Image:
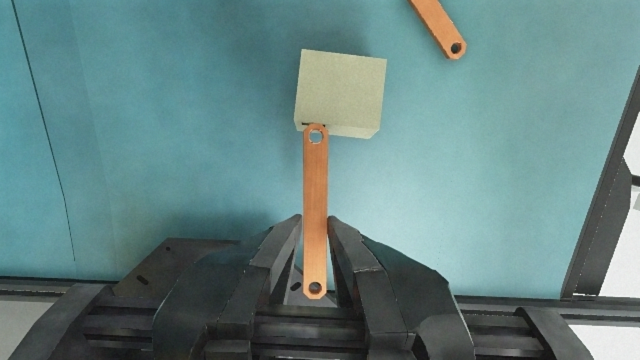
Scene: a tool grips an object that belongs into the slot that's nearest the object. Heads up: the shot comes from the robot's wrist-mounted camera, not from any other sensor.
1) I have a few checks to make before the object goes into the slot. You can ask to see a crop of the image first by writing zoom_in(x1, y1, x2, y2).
zoom_in(230, 60, 370, 200)
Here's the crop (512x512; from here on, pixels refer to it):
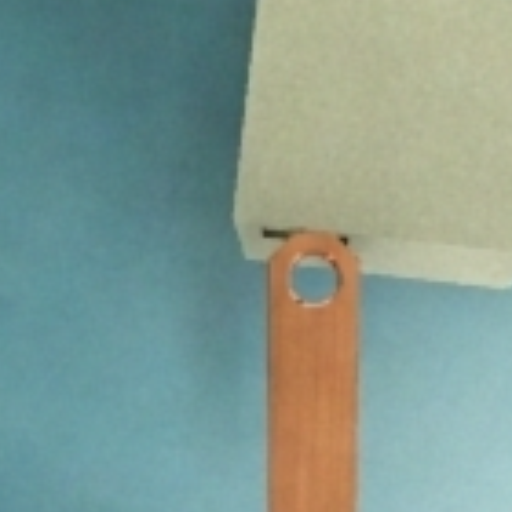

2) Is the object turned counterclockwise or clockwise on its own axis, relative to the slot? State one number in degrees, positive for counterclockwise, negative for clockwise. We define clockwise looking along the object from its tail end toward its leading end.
-1

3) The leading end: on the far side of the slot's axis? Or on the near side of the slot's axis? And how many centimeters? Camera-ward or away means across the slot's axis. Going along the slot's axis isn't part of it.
Hard to tell from this view: probably between 1.80 cm to the near side and 0.70 cm to the near side. A closer look or another angle would help.

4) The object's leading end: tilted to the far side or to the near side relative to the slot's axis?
near side

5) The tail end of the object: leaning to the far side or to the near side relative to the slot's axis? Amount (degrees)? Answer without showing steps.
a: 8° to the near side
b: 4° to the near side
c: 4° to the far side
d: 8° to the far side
d

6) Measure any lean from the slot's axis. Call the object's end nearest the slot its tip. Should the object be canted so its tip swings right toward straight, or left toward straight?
Right
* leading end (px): [314, 233]
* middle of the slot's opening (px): [304, 237]
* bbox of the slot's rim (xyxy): [260, 227, 348, 247]
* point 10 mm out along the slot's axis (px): [298, 296]
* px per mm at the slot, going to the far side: 1.4
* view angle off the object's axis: 85°
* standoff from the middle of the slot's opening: 0.24 cm
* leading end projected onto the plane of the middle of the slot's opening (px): [315, 218]
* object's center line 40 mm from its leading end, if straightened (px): [285, 490]
